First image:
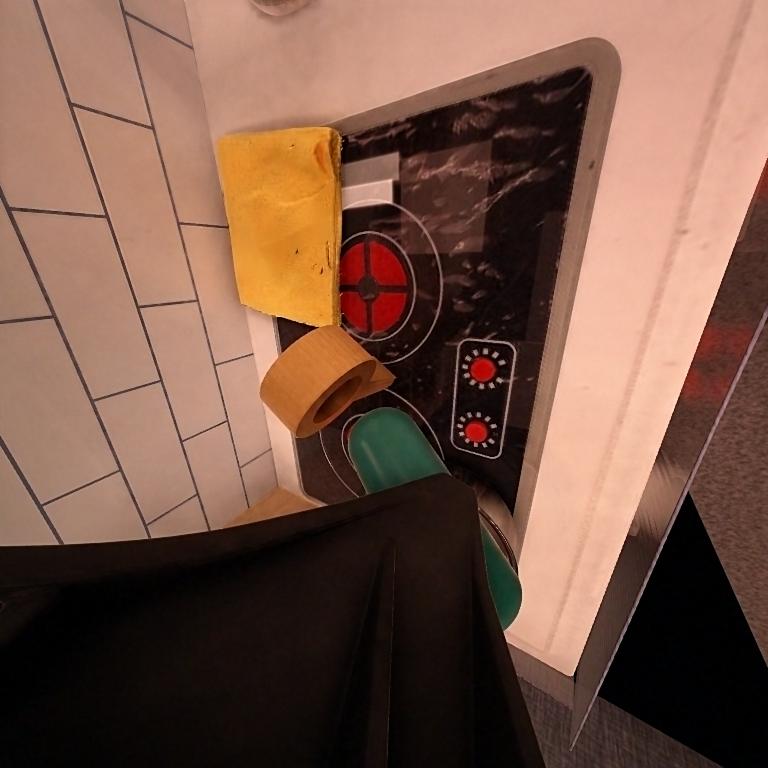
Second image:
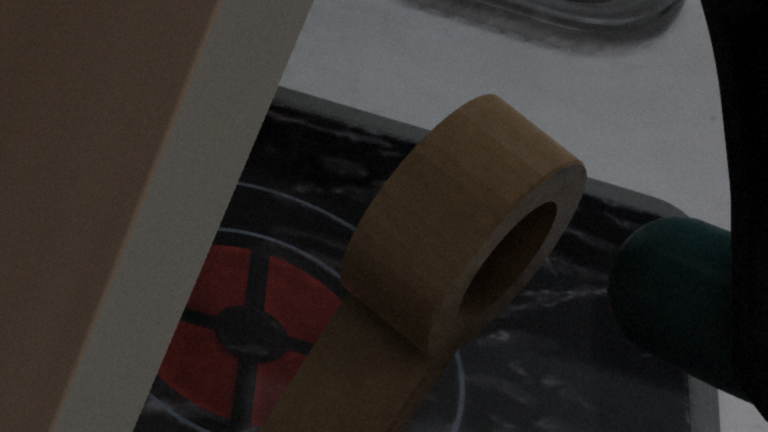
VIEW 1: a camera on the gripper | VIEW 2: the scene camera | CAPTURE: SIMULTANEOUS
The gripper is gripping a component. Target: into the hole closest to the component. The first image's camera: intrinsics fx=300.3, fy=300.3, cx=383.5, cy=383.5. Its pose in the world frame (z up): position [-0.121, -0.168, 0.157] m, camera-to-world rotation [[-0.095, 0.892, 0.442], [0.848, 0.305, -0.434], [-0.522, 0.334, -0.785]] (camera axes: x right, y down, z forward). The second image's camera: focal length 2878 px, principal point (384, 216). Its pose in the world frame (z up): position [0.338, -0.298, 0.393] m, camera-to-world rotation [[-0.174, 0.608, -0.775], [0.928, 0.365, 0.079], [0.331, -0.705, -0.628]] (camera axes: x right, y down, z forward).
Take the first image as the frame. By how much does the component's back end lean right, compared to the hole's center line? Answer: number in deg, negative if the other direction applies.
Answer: -13

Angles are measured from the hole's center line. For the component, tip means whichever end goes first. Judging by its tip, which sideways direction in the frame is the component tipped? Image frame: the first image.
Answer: Right

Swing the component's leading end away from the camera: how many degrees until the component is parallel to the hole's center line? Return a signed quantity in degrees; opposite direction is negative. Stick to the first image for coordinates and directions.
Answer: -13

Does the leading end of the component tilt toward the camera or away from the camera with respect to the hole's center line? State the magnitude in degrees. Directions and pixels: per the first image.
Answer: 13° away

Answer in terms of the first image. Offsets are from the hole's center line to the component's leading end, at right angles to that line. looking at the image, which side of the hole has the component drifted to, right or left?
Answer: right

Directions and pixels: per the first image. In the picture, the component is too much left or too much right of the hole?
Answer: Too much right

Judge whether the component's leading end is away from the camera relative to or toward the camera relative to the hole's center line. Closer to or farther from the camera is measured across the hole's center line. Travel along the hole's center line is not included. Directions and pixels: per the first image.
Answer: Toward

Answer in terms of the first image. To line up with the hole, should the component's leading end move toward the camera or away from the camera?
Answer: Away
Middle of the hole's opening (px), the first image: (338, 399)
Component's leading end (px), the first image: (368, 416)
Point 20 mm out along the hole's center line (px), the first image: (373, 434)
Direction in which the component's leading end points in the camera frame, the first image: [-0.51, -0.75, 0.42]
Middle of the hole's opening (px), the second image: (508, 261)
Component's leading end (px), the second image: (620, 263)
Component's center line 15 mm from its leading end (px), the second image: (692, 294)
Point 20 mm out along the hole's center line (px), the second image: (593, 330)
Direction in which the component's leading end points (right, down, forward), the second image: [-0.81, -0.35, 0.47]
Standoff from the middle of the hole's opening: 15.1 mm
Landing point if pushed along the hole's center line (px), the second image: (555, 212)
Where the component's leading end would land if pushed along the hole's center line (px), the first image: (339, 387)

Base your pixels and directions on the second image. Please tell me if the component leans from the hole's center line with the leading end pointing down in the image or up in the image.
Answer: Down

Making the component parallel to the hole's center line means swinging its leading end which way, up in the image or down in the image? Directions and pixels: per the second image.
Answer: Up

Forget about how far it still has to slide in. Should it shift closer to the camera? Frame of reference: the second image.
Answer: Yes

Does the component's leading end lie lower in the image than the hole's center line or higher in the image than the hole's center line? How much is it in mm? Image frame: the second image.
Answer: 12.2 mm higher

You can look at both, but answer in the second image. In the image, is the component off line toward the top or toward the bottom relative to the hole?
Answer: Toward the top
